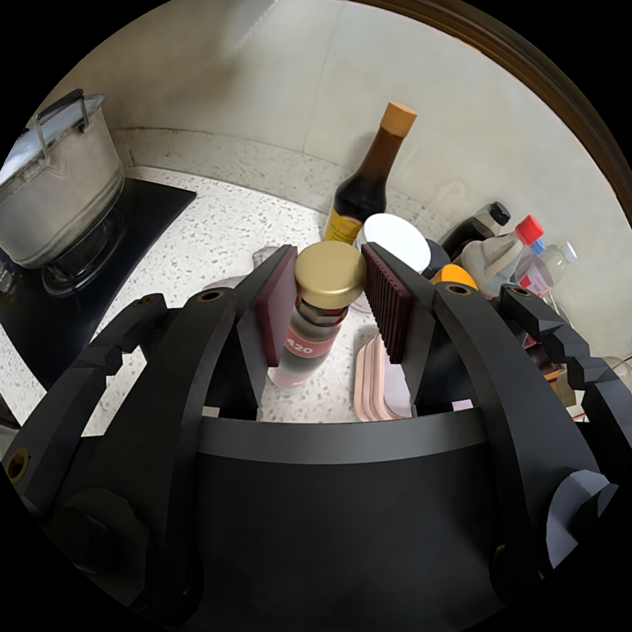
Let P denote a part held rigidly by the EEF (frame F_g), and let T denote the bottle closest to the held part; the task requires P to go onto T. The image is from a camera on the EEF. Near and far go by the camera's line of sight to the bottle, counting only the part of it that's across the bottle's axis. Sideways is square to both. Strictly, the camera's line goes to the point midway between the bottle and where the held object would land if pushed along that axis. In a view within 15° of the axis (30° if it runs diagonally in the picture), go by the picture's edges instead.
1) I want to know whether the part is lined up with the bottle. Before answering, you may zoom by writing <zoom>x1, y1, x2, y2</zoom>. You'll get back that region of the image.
<zoom>270, 240, 380, 350</zoom>
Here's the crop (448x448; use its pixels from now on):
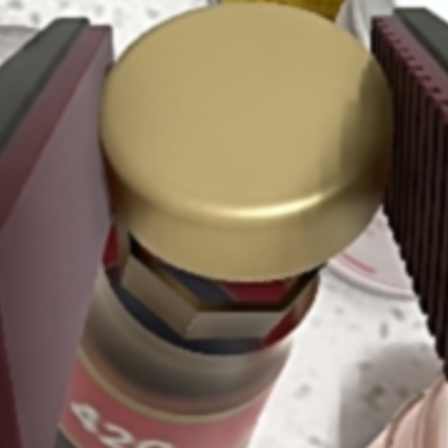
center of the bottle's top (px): (229, 216)
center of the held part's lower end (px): (246, 164)
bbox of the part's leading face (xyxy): [107, 65, 386, 283]
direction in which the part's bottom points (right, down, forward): [0.06, 0.51, 0.86]
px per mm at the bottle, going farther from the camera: 6.6
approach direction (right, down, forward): [-0.21, 0.41, 0.89]
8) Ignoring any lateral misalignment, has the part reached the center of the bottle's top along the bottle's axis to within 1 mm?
no
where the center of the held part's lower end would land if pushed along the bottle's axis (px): (227, 204)
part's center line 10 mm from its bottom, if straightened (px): (270, 116)
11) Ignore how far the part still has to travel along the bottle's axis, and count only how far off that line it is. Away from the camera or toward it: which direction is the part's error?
Away from the camera.
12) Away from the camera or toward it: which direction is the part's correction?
Toward the camera.
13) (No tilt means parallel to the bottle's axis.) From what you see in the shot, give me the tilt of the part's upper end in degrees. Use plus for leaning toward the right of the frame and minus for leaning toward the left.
-17°
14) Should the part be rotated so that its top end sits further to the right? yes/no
yes
